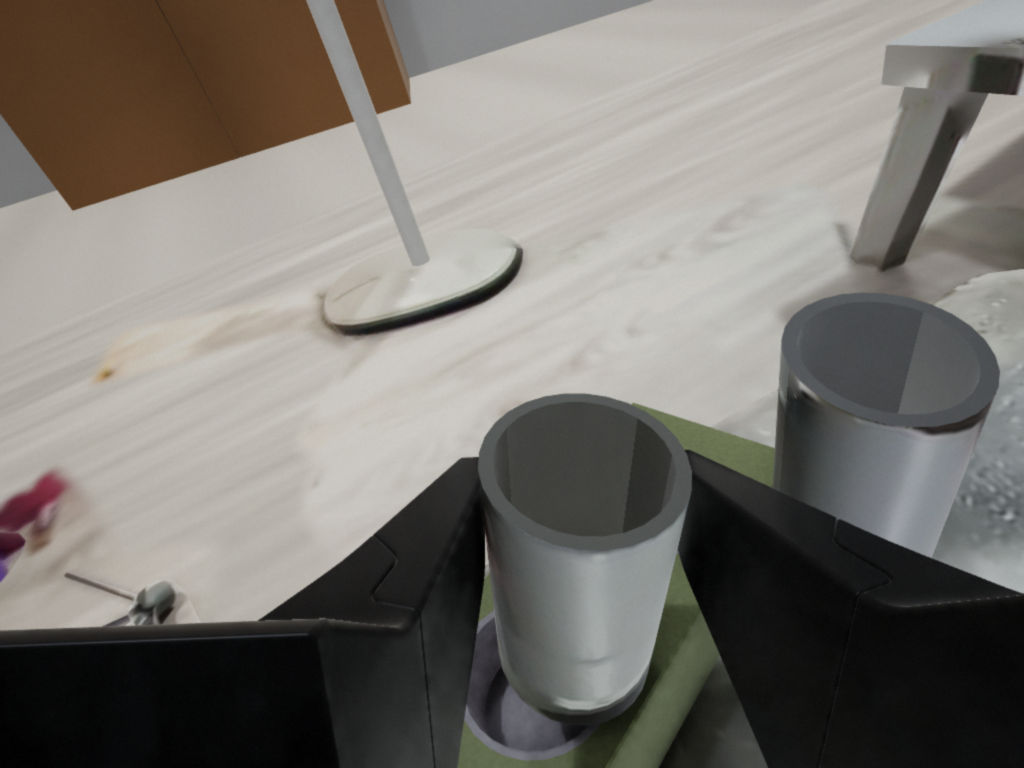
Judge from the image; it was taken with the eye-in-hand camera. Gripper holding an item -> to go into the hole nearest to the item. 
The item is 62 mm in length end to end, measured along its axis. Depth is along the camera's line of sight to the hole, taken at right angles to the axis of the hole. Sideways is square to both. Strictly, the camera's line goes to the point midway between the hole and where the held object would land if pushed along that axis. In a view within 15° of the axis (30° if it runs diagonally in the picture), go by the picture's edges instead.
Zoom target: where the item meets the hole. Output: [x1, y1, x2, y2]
[320, 348, 740, 768]
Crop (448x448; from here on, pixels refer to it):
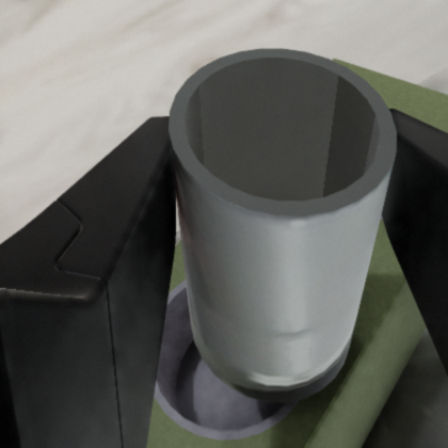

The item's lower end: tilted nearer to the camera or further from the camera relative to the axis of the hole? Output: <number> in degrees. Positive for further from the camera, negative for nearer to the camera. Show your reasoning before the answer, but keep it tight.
Lower end at (269, 318)
50 mm back along its center line: (277, 172)
If it were straight, that would be at (214, 173)
The difference has a component of 21.7 px nearer to the camera
At about 4.8 px/mm, that's 21.7 / 4.8 = 4.5 mm
Its top leans asin(4.5 / 50) = 5° that way, so its lower end points further from the camera
Answer: 5

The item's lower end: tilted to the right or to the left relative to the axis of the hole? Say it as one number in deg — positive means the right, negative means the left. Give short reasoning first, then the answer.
Lower end at (269, 318)
50 mm back along its center line: (277, 172)
If it were straight, that would be at (214, 173)
The difference has a component of 56.8 px to the right
At about 6.05 px/mm, that's 56.8 / 6.05 = 9.4 mm
Its top leans asin(9.4 / 50) = 11° that way, so its lower end points to the left
Answer: -11
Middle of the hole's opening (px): (227, 343)
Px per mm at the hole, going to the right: 4.5
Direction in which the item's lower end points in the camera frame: [0.04, 0.76, 0.65]
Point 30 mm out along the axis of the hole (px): (192, 273)
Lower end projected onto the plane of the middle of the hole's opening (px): (276, 336)
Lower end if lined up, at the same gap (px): (218, 326)
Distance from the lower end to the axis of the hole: 11.1 mm
